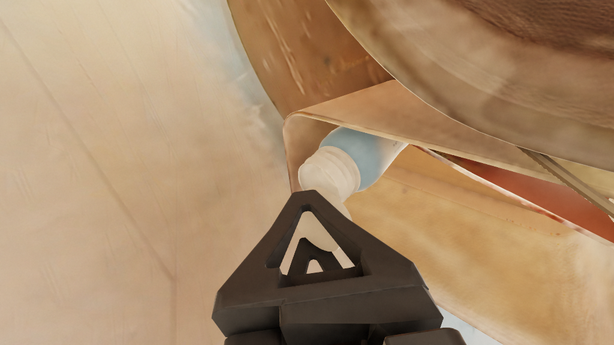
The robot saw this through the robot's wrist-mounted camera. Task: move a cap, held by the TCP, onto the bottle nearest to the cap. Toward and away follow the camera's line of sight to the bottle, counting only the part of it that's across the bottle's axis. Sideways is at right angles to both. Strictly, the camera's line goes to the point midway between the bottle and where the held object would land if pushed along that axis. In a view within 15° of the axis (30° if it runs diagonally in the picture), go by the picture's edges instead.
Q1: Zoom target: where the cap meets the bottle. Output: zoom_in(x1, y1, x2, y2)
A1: zoom_in(240, 100, 410, 270)
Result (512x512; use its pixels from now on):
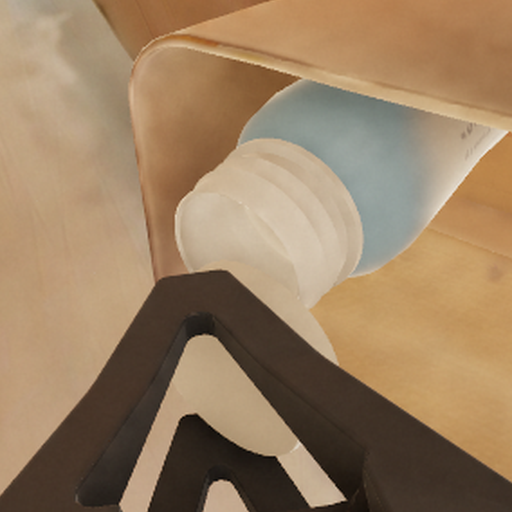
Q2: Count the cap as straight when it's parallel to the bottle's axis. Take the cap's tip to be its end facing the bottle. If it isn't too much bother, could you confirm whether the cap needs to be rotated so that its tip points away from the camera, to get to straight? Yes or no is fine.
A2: Yes
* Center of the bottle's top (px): (233, 261)
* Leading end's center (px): (261, 339)
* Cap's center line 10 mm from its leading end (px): (231, 367)
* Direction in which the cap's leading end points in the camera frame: [0.66, -0.49, 0.57]
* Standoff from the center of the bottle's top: 2.2 mm
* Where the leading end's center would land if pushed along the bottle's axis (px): (267, 334)
